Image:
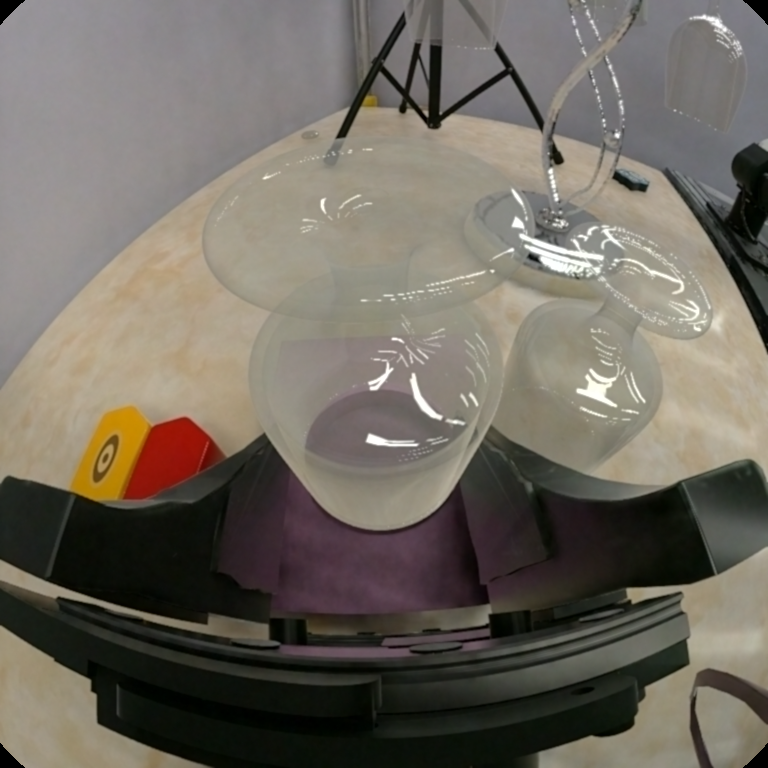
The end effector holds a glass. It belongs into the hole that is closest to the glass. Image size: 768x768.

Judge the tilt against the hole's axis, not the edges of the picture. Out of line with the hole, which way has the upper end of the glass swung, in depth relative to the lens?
Toward the lens
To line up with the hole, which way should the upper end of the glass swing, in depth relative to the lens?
Away from the lens
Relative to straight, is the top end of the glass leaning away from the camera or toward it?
It leans 3.7 degrees toward the camera.
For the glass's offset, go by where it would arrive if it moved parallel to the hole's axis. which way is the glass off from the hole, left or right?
right
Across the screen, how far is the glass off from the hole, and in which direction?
0.6 mm to the right
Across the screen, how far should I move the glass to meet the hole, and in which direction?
0.6 mm to the left
